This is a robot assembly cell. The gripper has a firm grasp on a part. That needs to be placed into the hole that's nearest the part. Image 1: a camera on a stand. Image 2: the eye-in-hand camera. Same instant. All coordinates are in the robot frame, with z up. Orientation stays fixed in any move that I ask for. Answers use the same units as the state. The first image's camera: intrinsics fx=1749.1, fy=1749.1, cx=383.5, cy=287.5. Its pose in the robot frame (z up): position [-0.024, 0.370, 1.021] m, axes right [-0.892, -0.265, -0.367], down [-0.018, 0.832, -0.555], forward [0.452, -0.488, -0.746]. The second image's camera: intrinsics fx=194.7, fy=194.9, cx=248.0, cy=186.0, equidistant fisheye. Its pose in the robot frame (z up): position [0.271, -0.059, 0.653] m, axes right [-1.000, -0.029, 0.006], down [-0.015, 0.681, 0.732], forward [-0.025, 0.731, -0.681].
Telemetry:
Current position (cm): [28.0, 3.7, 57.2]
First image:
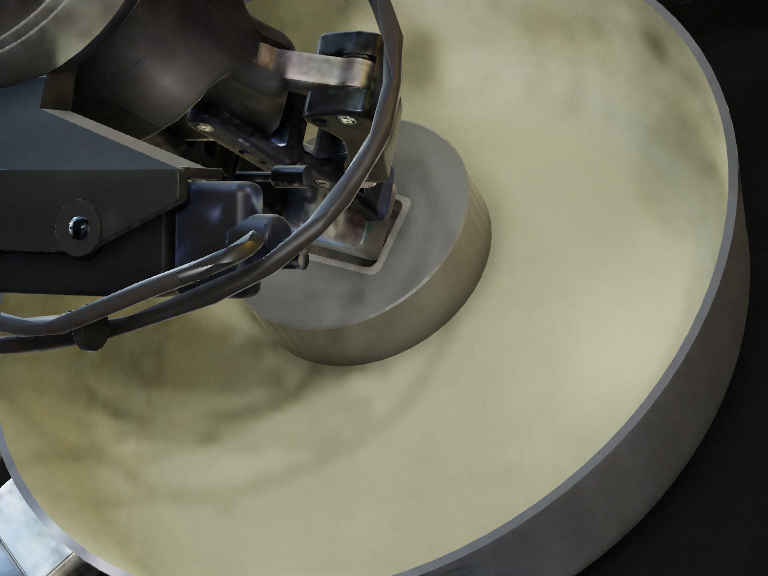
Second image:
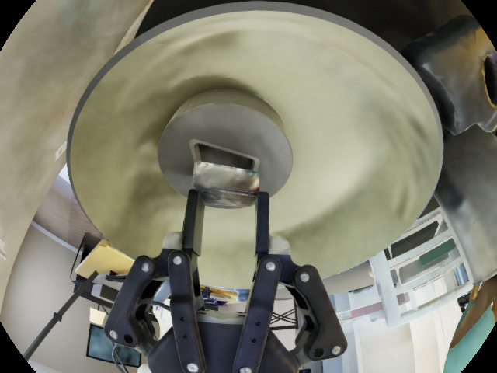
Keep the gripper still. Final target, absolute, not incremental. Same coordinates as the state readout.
[28.0, 3.7, 57.2]
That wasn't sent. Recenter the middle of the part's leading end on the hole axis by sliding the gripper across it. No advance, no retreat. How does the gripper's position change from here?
[0.3, 0.0, 0.0]
